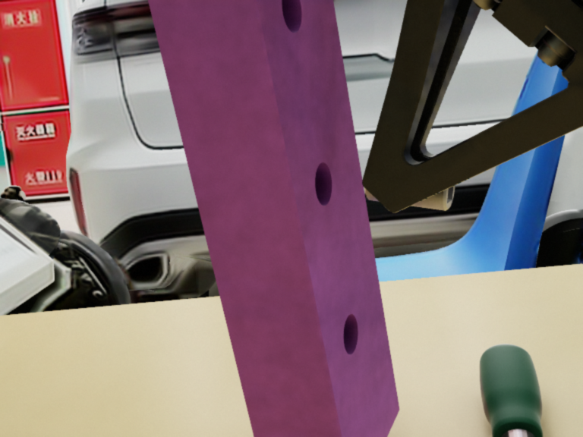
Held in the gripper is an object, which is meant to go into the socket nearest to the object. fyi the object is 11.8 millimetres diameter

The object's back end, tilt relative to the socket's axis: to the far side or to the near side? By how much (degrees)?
2° to the far side
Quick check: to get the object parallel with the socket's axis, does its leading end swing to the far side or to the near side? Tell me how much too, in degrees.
2° to the far side
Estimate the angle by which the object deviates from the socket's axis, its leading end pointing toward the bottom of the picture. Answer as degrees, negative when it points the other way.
-9
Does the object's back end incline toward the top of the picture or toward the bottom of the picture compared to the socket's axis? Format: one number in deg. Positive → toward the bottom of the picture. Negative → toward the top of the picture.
+9
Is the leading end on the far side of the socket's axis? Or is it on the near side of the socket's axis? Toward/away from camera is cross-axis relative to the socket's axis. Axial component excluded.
Near side
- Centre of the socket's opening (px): (323, 184)
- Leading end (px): (370, 180)
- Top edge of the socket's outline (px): (323, 162)
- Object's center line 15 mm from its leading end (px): (419, 186)
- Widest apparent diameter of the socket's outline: 43 px
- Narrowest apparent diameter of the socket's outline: 17 px
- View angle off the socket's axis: 67°
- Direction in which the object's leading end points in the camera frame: [-0.91, -0.14, 0.38]
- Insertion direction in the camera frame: [-0.91, 0.01, 0.42]
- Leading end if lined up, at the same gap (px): (373, 182)
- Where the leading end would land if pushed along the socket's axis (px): (320, 181)
